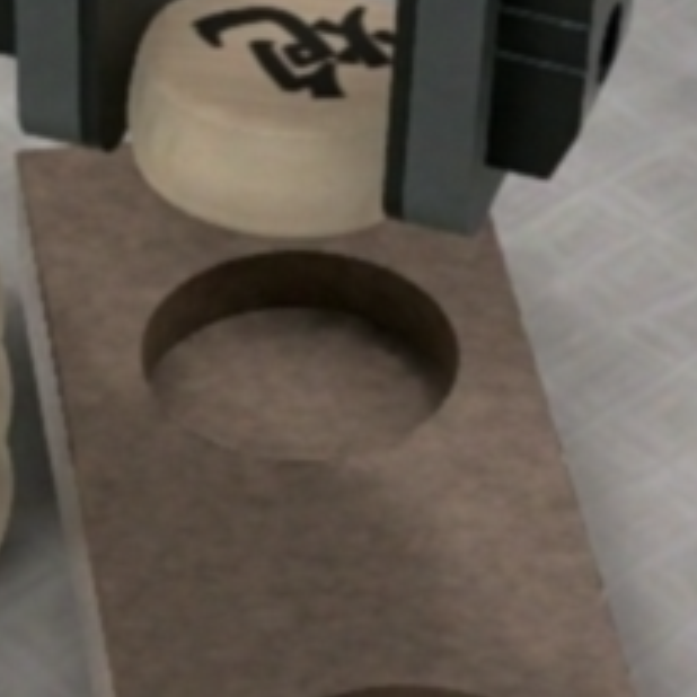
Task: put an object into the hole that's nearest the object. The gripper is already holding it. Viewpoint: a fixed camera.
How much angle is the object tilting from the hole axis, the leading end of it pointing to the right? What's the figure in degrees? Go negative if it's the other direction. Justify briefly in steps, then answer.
Leading end at (281, 165)
10 mm back along its center line: (290, 54)
If it were straight, that would be at (282, 63)
The difference has a component of 7.1 px to the right
At about 13.02 px/mm, that's 7.1 / 13.02 = 0.5 mm
Its top leans asin(0.5 / 10) = 3° that way, so its leading end points to the left
Final answer: -3
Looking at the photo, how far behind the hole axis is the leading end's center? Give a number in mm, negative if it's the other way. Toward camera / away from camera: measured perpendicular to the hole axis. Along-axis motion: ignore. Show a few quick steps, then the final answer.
Leading end at (281, 165), hole at (300, 352)
Gap along the axis ≈ 28.1 mm
Pushed straight in, it lands at (276, 432)
Its miss has a component of 80.8 px toward the viewer
Scale that way ≈ 7.98 px/mm
Offset = 80.8 / 7.98 = 10.1 mm
Final answer: -10.1
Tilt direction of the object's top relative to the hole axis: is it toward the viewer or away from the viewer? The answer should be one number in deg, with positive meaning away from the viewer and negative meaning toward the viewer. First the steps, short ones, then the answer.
If it were straight, the object would be seen about 51° from end-on
It's seen about 59° from end-on
Its top leans 59 - 51 = 8° away from the viewer, so its leading end points toward the viewer
Final answer: 8
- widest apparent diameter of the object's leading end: 300 px
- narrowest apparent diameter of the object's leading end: 156 px
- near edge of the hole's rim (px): (298, 460)
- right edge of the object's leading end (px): (430, 175)
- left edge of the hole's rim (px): (140, 349)
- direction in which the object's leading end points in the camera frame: [-0.07, 0.82, 0.56]
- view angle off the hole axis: 49 degrees
